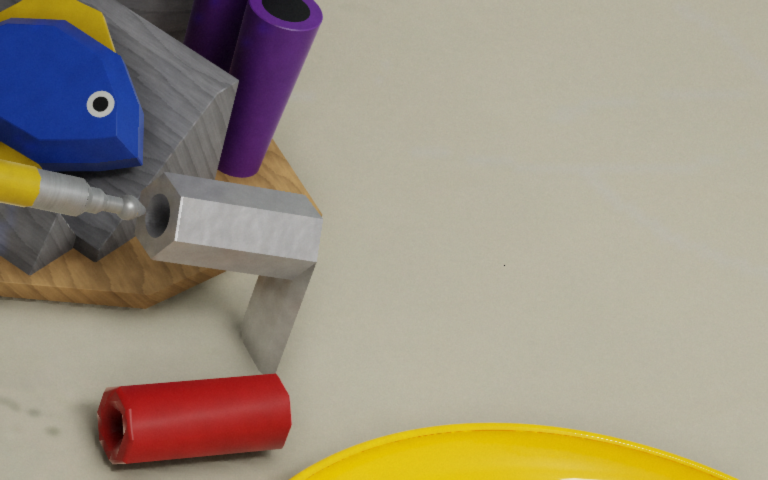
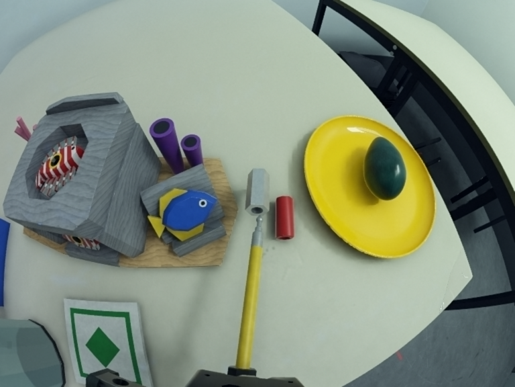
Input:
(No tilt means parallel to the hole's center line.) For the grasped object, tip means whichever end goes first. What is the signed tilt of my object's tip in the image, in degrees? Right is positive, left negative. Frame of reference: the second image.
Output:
3°
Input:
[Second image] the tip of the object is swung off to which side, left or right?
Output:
right
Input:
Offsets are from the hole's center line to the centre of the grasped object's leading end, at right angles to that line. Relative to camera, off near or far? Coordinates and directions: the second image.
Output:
Near
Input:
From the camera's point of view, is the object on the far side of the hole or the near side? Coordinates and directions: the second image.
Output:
The near side
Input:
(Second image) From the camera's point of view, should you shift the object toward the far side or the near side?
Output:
The far side
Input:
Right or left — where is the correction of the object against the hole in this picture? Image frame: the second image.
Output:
Left
